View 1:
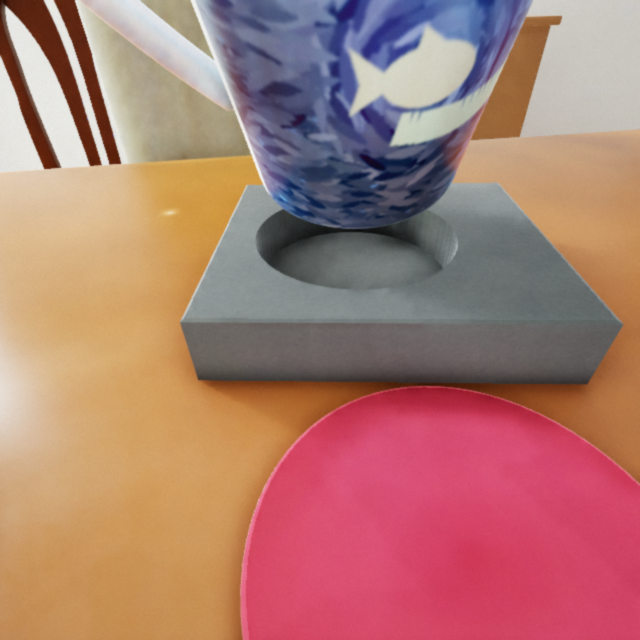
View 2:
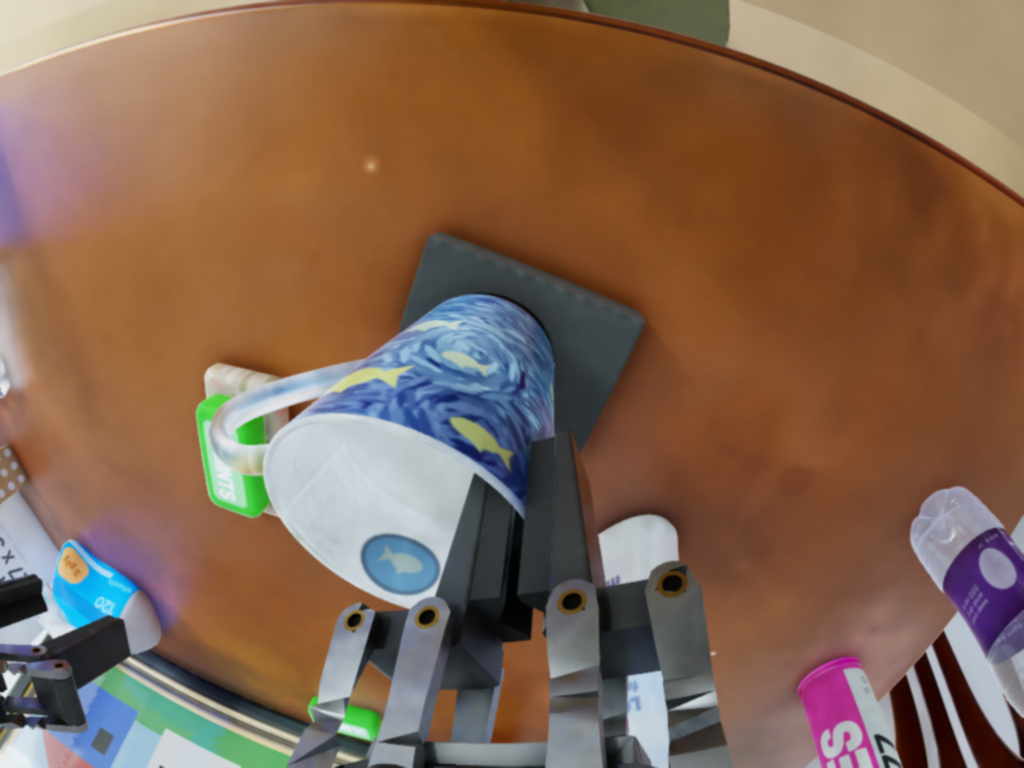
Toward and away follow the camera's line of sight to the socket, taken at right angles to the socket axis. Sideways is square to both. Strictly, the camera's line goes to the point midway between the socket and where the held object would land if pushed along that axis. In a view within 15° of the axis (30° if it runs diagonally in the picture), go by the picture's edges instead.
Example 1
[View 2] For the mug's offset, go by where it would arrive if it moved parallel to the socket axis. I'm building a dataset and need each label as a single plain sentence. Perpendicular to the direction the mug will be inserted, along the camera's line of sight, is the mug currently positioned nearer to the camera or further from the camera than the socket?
It is positioned nearer to the camera.
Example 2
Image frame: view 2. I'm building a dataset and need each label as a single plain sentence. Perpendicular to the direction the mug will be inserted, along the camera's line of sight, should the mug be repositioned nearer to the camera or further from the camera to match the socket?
It should be repositioned further from the camera.
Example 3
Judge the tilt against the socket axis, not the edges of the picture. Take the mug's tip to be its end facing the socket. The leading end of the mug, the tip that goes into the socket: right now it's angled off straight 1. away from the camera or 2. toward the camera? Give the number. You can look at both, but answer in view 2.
2
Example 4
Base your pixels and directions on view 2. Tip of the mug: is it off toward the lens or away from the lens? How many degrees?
Toward the lens, 14°
